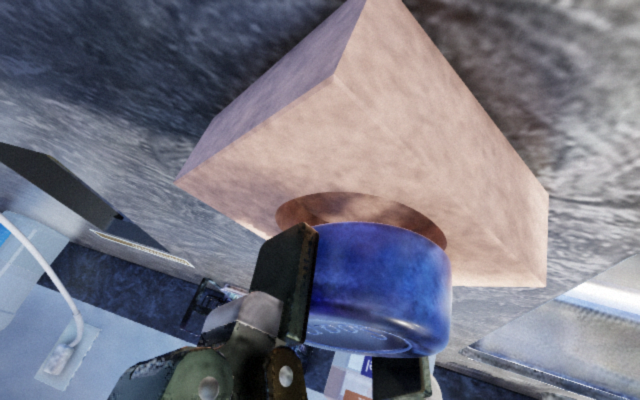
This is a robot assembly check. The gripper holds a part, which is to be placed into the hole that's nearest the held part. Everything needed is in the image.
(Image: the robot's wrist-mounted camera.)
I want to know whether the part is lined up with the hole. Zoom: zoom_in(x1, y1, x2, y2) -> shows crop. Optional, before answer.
zoom_in(230, 70, 560, 400)
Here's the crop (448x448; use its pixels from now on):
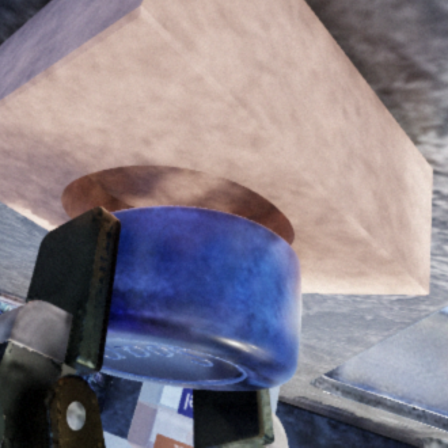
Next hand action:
Swing the part's tail end 5° left and 4° away from the camera, pivoting on its leading end. Move the part 4 mm left and 3 mm away from the camera. Then slide it straight in.
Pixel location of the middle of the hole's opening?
(164, 223)
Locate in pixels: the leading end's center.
(167, 256)
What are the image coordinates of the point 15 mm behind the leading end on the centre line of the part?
(157, 308)
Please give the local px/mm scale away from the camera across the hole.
1.3
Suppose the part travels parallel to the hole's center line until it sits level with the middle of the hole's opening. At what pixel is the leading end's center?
(178, 222)
